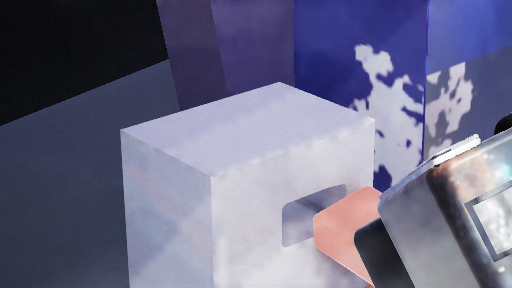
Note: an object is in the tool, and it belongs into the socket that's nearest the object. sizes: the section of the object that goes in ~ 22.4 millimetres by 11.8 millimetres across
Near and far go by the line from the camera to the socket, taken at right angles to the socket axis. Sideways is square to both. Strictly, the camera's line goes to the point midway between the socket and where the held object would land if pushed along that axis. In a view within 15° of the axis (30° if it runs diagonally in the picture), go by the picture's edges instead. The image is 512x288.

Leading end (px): (340, 213)
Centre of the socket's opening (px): (314, 214)
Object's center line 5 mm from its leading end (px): (352, 221)
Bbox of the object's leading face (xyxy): [310, 184, 368, 244]
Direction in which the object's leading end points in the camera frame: [-0.64, -0.40, 0.65]
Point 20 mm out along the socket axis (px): (365, 240)

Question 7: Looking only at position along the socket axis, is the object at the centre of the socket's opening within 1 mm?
Yes
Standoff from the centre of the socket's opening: 1.0 mm
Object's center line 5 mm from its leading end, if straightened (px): (352, 219)
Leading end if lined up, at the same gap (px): (317, 216)
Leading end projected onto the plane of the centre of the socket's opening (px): (337, 212)

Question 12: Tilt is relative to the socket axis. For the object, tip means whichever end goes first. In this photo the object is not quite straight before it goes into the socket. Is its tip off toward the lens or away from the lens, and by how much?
Toward the lens, 4°

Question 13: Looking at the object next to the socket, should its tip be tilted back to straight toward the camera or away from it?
Its tip should be tilted back away from the camera.

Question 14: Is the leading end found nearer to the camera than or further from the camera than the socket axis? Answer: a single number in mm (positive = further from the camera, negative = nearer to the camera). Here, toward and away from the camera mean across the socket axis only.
+8.3

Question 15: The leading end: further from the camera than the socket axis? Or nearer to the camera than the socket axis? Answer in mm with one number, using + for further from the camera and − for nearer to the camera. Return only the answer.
+8.3

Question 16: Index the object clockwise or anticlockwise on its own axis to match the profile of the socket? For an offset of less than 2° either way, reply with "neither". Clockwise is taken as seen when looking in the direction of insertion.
Clockwise

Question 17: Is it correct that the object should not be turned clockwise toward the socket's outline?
No

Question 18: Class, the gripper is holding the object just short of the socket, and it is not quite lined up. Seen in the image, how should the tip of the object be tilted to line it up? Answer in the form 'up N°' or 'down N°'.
down 5°

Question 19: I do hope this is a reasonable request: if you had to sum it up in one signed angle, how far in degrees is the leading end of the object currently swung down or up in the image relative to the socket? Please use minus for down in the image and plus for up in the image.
+5°
